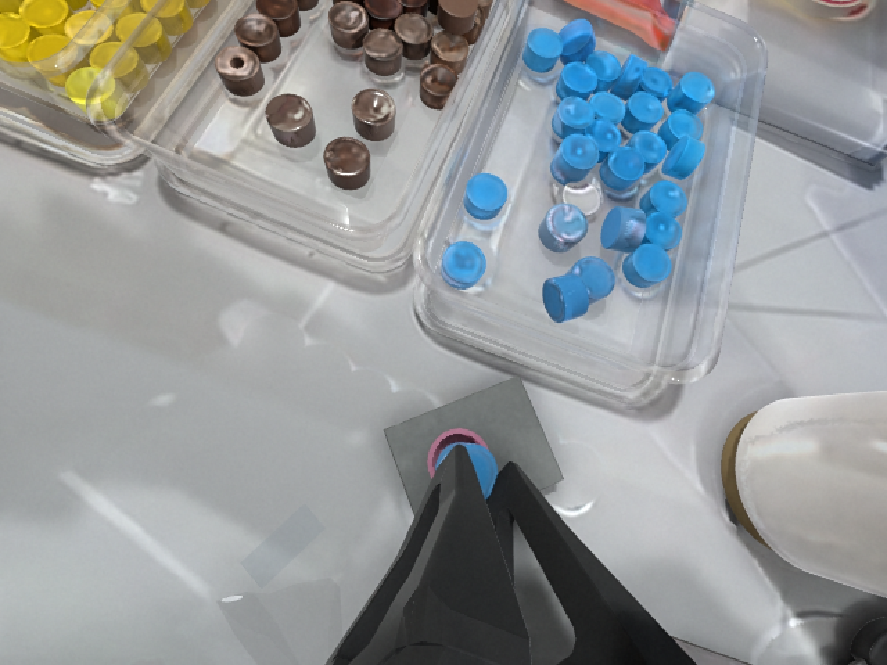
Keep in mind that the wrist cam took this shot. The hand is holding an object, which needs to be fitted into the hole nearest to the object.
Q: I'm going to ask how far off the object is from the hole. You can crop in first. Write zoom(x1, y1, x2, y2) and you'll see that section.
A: zoom(360, 410, 500, 550)
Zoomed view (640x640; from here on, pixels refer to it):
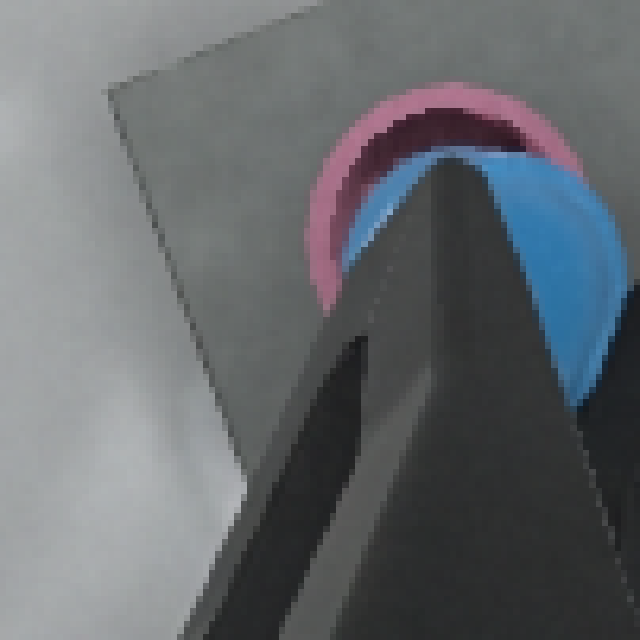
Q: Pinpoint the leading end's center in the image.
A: [450, 270]
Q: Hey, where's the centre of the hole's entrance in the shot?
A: [453, 235]
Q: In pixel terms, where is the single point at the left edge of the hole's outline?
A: [329, 236]
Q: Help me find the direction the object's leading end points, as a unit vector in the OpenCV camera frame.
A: [-0.39, 0.16, 0.91]
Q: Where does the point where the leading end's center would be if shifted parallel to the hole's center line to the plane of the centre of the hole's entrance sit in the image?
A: [444, 267]
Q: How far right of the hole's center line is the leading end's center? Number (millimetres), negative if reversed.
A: -1
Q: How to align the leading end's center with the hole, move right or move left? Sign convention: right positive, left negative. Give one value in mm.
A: 1
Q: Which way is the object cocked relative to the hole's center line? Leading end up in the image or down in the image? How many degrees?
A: Unclear from this view: probably between 10 degrees up and 25 degrees down. I'd look again from closer, or from another side.
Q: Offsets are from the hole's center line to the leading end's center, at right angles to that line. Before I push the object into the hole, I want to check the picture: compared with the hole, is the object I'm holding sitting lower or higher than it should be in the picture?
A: lower
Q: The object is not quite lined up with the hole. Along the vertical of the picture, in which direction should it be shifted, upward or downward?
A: Upward
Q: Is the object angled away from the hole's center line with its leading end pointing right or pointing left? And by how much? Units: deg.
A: Unclear from this view: somewhere between 40 degrees left and 5 degrees left. A closer look or another angle would help.
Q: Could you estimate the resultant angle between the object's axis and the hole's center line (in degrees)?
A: 16
